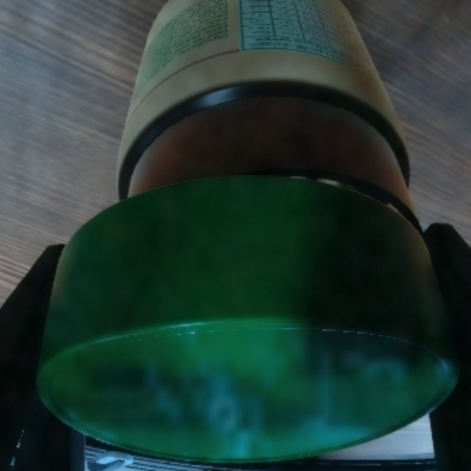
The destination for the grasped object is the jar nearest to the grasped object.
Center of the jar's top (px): [272, 281]
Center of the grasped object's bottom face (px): [245, 306]
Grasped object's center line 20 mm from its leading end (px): [249, 412]
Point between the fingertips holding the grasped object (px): [242, 257]
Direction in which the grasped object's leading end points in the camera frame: [-0.06, -0.61, 0.79]
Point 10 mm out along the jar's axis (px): [277, 326]
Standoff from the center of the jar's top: 7 mm
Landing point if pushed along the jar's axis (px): [243, 273]
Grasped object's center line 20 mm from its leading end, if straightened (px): [251, 412]
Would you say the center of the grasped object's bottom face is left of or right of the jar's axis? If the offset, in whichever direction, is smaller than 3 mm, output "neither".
Left
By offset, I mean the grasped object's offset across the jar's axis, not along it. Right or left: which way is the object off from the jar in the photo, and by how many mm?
Left, 5 mm
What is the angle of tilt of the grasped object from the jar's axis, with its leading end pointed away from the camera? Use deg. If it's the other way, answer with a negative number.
0
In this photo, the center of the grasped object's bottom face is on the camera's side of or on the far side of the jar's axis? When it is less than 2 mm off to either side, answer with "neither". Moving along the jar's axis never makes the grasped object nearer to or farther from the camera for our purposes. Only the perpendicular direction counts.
Camera's side
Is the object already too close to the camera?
Yes
